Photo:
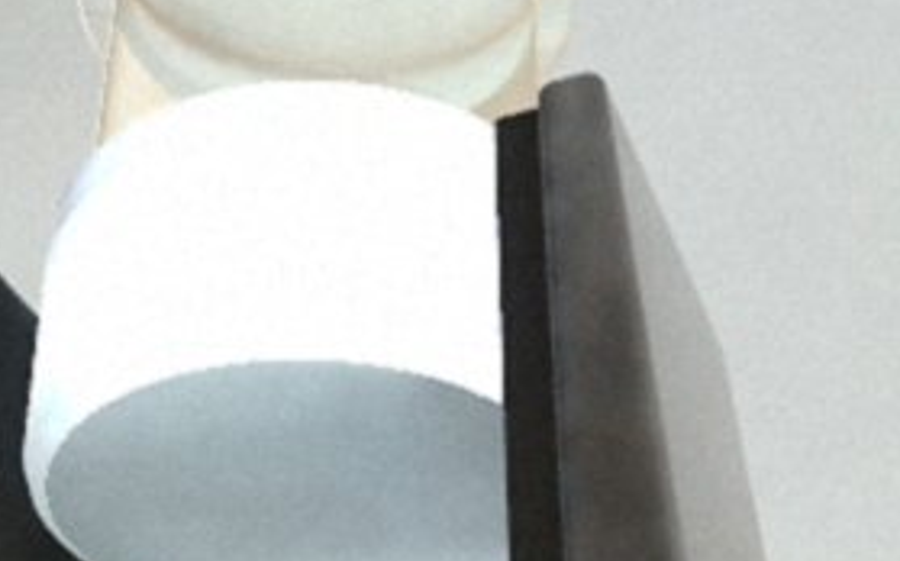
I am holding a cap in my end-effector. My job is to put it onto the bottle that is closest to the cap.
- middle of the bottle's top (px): (313,214)
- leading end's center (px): (313,254)
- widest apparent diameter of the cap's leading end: 519 px
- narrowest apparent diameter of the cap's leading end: 315 px
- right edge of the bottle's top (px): (539,227)
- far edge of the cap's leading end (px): (305,395)
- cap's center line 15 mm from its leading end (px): (309,433)
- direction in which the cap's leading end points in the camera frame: [0.03, -0.76, 0.65]
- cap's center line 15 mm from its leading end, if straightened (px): (302,440)
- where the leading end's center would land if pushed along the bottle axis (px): (315,214)
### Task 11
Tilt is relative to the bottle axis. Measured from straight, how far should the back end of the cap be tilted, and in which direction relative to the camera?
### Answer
3°, away from the camera
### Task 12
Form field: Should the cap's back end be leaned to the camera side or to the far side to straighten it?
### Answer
The back end should be leaned 3° to the far side.
